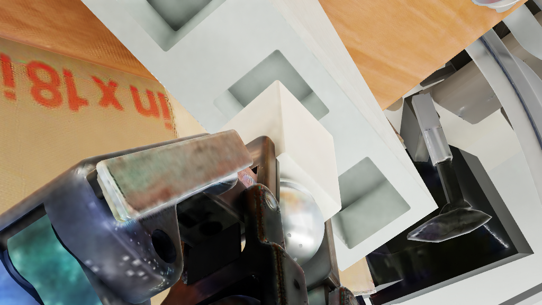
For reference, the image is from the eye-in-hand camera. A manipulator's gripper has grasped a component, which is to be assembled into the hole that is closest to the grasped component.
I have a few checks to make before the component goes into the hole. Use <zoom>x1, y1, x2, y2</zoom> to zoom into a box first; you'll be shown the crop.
<zoom>90, 0, 390, 300</zoom>
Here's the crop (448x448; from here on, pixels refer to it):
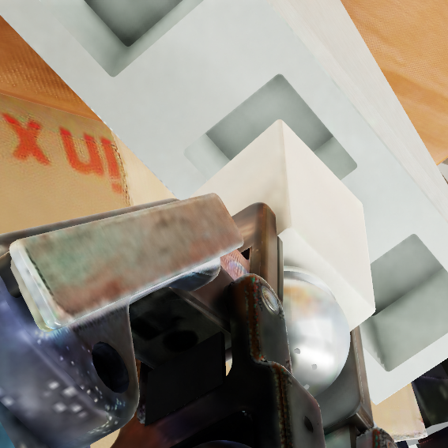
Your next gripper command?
Turn the component 3° clockwise, as seen from its back end. Then slide it straight in.
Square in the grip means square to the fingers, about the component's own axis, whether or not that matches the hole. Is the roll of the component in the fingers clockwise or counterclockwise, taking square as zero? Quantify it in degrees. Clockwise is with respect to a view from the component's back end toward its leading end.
8° counterclockwise
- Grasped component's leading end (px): (275, 201)
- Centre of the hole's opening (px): (270, 159)
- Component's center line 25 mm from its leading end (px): (278, 243)
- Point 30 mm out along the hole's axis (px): (274, 197)
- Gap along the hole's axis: 33.3 mm
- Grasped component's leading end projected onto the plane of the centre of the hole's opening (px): (270, 158)
